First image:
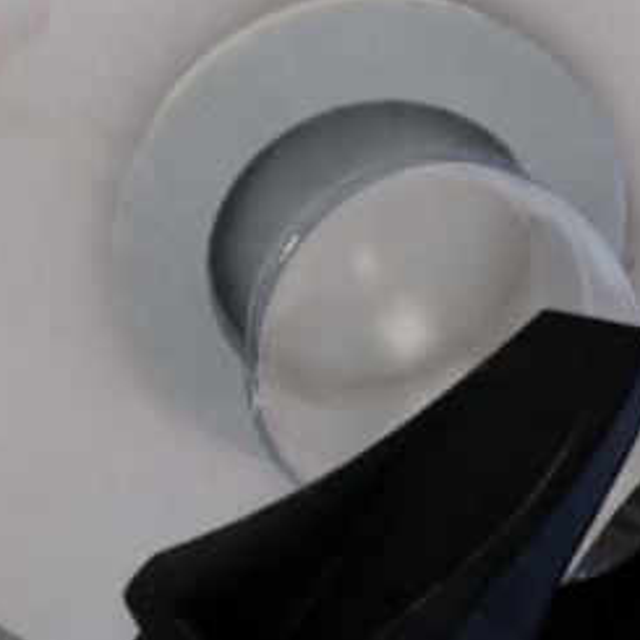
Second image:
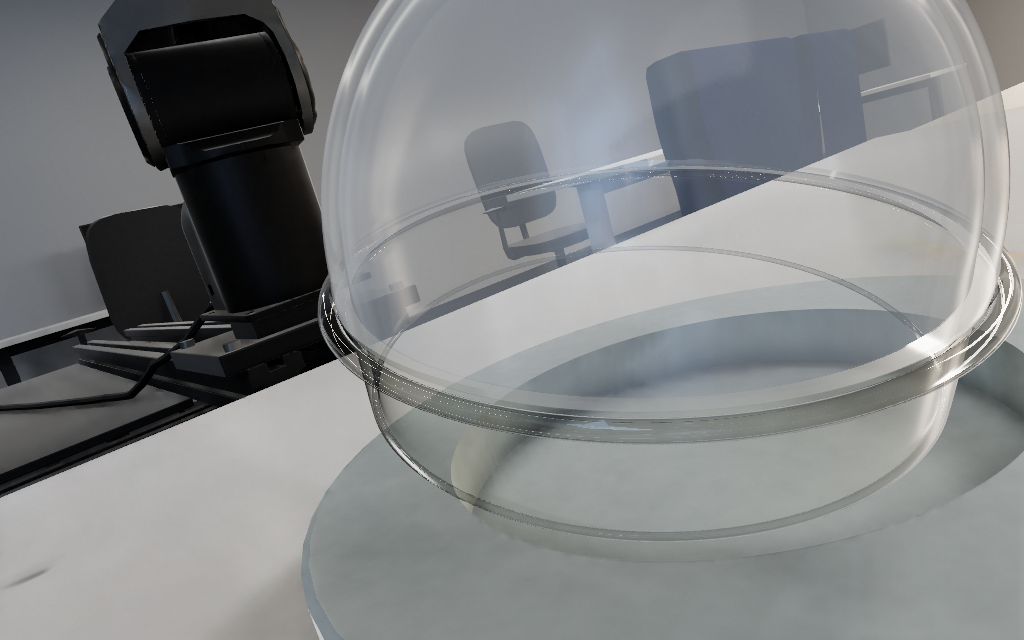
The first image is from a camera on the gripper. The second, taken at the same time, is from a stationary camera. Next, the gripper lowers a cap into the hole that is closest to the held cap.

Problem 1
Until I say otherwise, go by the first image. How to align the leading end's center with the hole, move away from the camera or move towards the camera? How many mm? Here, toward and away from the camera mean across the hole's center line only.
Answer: Towards, 10.2 mm
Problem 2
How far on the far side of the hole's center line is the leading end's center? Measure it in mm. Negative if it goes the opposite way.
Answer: 10.2
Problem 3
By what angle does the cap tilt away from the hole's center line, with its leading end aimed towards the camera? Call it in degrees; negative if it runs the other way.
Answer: -5
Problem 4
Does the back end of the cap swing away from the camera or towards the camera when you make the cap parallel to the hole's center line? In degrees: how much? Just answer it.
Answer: Away, 5 degrees
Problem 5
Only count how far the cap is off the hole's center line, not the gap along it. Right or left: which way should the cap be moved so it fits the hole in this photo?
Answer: left
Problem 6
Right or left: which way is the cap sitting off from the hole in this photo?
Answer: right
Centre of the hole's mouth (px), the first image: [381, 271]
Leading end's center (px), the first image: [411, 328]
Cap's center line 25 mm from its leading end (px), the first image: [461, 366]
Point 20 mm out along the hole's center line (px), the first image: [396, 311]
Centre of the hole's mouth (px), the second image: [704, 394]
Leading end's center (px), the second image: [634, 343]
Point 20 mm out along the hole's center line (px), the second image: [678, 277]
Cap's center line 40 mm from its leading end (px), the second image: [628, 62]
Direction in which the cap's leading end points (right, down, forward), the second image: [0.11, 0.89, 0.44]
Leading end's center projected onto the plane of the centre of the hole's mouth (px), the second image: [653, 419]
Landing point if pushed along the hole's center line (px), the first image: [401, 302]
